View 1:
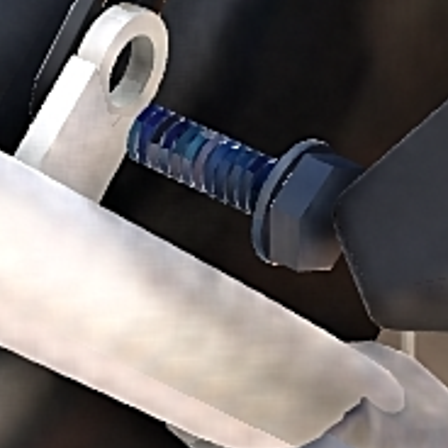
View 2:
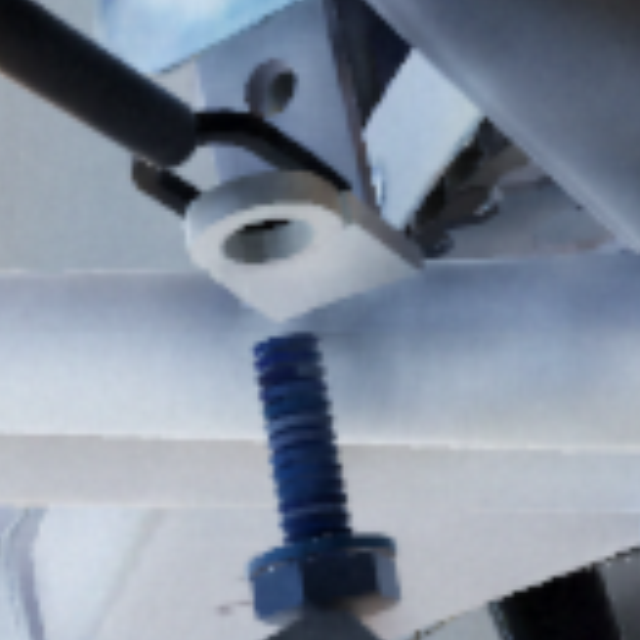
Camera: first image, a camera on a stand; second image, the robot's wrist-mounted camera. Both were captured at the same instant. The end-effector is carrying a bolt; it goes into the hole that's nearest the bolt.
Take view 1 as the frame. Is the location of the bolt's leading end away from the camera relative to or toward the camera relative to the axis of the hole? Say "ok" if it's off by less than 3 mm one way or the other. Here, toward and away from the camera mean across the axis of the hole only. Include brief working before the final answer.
View 1: leading end at (146, 132), hole at (132, 71)
View 2: leading end at (285, 346), hole at (268, 241)
Let g be the gap along the axis, d the offset away from view 1's camera, and s the offset downward in view 1
s ≈ 5.0 mm
In view 1 it looks 3.2 mm out along the axis: 0.86 g + 0.5 d - 0.01 s = 3.2
In view 2 it looks -0.1 mm across the axis (right is positive): 0.79 d + 0.61 s = -0.1
Solving: g = 6.1 mm, d = -4.0 mm
Final answer: toward

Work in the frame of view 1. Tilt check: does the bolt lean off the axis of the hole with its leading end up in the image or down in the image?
up

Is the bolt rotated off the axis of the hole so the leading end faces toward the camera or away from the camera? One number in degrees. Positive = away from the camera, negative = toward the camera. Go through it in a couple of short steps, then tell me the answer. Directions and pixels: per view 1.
If it were straight, the bolt would be seen about 61° from end-on
It's seen about 58° from end-on
Its back end leans 61 - 58 = 3° toward the camera, so its leading end points away from the camera
Final answer: 3
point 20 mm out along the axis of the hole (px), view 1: (307, 137)
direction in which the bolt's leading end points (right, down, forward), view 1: [-0.82, -0.38, 0.43]
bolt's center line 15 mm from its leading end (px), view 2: (316, 528)
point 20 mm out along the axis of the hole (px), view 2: (311, 484)
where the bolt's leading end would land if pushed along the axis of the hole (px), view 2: (273, 277)
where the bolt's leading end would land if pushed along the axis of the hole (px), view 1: (93, 112)

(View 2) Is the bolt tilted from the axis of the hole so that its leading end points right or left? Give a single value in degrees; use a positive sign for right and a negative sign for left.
1

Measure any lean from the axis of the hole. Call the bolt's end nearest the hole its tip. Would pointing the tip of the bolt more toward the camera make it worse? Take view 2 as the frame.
Yes

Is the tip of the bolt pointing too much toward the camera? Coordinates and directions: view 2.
Yes
